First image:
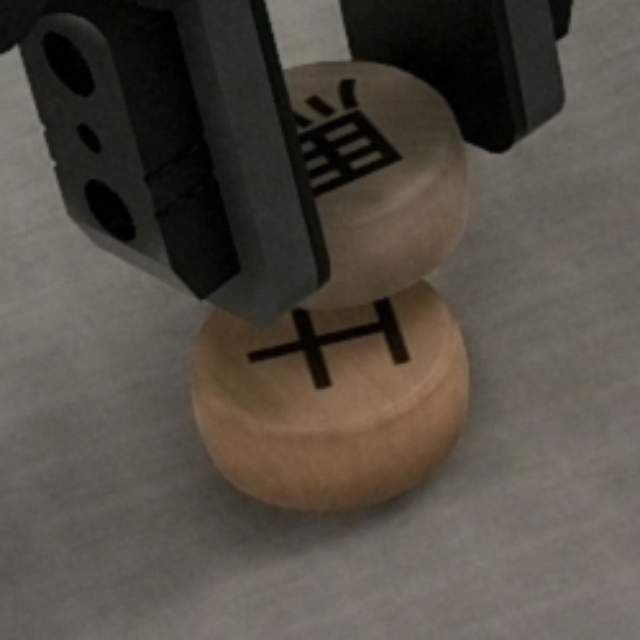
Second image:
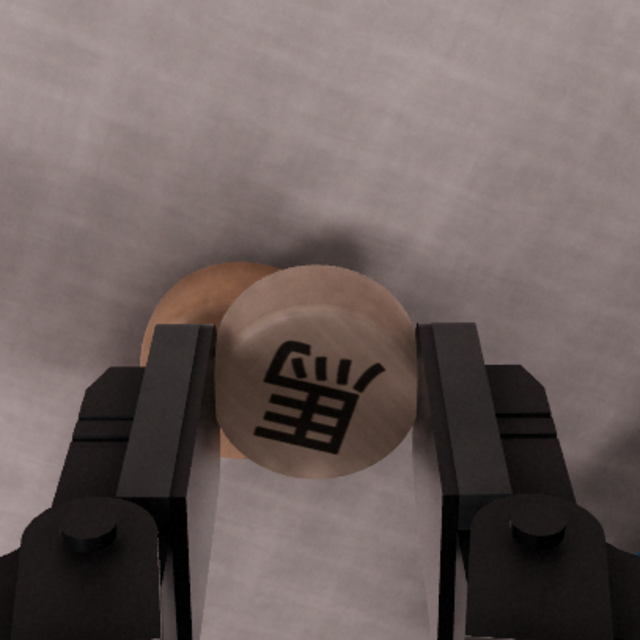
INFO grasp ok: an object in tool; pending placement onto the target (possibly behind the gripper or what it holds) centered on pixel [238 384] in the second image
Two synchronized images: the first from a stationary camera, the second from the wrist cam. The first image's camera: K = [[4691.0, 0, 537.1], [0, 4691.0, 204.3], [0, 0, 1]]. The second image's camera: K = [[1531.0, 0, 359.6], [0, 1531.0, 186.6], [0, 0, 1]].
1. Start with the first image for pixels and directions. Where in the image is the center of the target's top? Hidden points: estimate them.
(322, 340)
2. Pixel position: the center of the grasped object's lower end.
(339, 226)
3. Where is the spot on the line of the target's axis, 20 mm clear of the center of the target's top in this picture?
(294, 172)
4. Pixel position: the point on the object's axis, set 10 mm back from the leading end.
(323, 143)
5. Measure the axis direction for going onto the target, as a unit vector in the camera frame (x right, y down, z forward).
[0.10, 0.76, 0.65]
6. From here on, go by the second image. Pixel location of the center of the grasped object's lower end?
(316, 348)
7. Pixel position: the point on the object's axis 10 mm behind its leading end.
(316, 396)
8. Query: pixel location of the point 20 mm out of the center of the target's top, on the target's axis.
(231, 487)
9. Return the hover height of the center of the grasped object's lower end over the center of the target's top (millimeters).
3.0 mm
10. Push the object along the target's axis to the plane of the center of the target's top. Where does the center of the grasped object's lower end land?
(316, 334)
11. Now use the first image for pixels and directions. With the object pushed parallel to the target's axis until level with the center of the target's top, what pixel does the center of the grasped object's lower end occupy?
(343, 251)
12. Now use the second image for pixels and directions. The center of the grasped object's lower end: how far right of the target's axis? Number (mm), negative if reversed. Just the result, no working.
+9.4
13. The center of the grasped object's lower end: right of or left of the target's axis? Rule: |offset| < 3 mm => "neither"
Right
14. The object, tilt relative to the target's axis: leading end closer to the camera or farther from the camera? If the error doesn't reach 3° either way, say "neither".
neither
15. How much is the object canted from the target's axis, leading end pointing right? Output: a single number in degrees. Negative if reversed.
0
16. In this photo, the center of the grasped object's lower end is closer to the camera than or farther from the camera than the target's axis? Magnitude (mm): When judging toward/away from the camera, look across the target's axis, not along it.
Closer, 7.8 mm
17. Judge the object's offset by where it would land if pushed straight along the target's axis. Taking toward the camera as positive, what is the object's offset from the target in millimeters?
7.8 mm
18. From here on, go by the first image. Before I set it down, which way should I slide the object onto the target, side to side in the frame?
Left
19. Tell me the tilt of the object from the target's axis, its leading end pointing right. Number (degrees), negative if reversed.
+1
